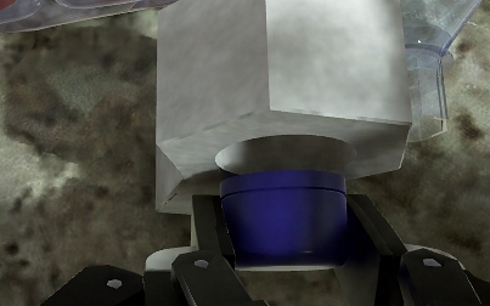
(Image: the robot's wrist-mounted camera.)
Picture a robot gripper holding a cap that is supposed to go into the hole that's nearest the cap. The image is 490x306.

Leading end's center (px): [281, 182]
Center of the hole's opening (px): [284, 158]
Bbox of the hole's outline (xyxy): [215, 134, 356, 177]
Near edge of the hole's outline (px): [283, 134]
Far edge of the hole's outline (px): [285, 177]
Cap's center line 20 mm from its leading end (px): [284, 260]
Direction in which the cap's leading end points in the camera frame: [-0.01, -0.98, 0.19]
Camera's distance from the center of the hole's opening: 15.7 cm
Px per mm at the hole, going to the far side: 1.3
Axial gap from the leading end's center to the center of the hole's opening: 3.1 mm
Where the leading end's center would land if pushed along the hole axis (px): [280, 171]
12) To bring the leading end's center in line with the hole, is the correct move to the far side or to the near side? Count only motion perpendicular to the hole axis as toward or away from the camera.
Near side
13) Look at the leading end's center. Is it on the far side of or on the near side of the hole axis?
Far side
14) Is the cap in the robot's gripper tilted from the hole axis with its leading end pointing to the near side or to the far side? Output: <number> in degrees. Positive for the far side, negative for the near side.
-5
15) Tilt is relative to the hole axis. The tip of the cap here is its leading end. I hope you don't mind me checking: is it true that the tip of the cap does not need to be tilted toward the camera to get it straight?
Yes
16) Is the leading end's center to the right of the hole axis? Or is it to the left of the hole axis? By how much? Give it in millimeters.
Left, 1.0 mm
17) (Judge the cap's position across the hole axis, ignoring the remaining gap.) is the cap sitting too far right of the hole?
no
